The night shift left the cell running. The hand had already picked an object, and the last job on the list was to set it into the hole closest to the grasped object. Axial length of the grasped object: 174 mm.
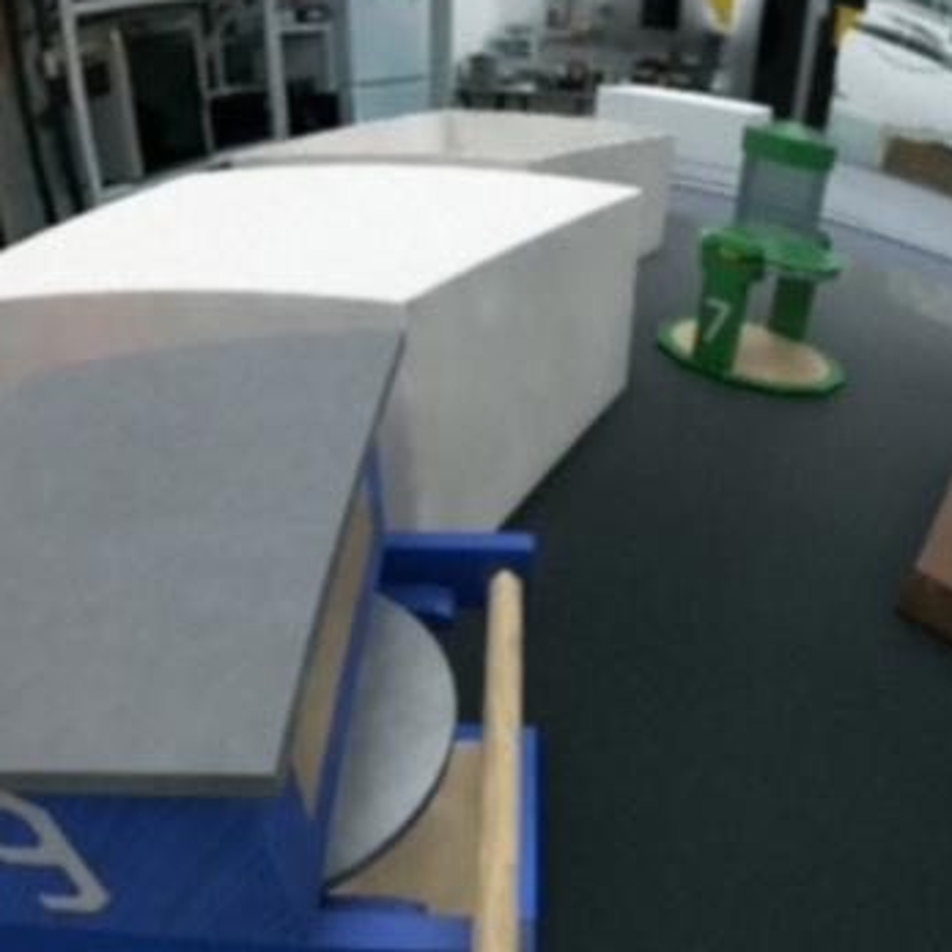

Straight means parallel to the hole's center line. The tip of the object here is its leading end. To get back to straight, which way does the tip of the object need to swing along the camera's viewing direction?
Toward the camera
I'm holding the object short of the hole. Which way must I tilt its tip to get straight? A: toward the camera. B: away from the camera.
A
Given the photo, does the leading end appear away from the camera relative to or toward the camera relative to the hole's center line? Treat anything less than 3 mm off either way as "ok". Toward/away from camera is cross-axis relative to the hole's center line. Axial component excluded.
Toward
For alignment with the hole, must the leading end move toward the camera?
No
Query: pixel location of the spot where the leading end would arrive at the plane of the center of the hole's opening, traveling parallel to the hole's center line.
(505,568)
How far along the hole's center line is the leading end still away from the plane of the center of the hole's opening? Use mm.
3 mm
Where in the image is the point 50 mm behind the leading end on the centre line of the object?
(502,690)
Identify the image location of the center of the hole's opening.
(494,579)
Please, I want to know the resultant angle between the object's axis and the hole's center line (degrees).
6.7°
